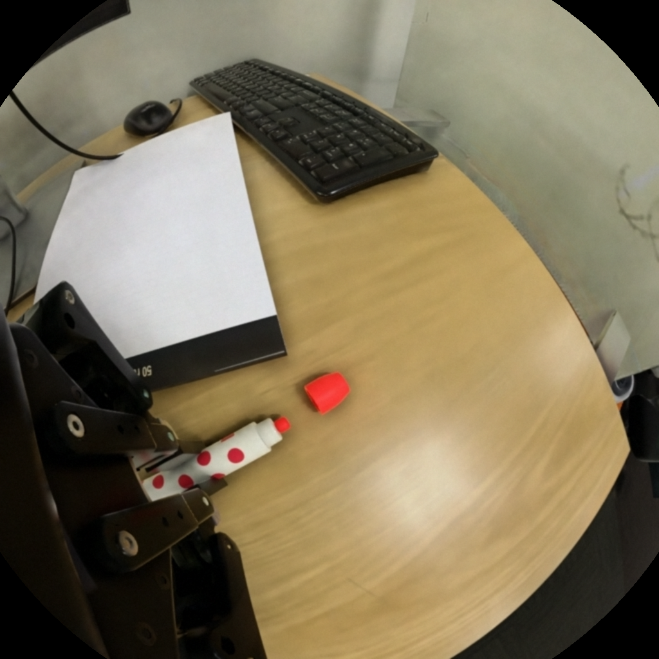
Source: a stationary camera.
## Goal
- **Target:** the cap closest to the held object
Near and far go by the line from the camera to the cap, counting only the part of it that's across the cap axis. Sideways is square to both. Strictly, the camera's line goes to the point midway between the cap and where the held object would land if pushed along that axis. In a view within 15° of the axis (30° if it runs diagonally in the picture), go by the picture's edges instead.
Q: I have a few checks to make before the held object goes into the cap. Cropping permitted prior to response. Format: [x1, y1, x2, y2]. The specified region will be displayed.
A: [210, 350, 370, 510]
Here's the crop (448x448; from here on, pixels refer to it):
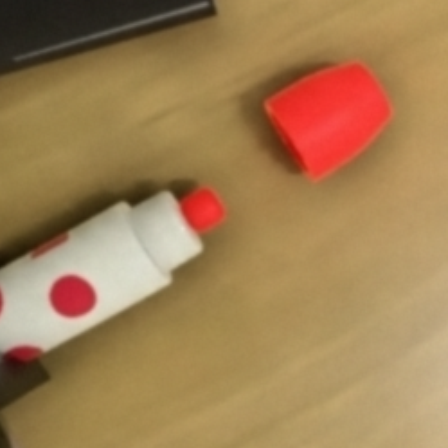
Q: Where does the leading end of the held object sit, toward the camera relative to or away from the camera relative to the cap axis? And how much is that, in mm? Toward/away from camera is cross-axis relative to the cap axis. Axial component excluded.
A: Can't tell exactly from this view: probably between 16.0 mm toward and 0.0 mm. A closer look or another angle would help.
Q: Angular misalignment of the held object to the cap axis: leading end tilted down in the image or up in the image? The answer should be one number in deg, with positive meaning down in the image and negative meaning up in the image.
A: 0
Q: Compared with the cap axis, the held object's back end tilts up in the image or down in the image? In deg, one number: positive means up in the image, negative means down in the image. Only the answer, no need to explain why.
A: 0
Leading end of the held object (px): (219, 199)
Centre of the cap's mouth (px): (289, 142)
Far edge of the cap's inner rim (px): (286, 143)
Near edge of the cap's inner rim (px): (291, 140)
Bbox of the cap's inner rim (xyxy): [270, 111, 308, 172]
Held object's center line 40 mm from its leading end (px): (32, 305)
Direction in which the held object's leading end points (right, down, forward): [0.84, -0.48, 0.27]
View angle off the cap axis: 85°
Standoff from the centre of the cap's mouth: 16.5 mm
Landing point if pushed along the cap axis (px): (296, 152)
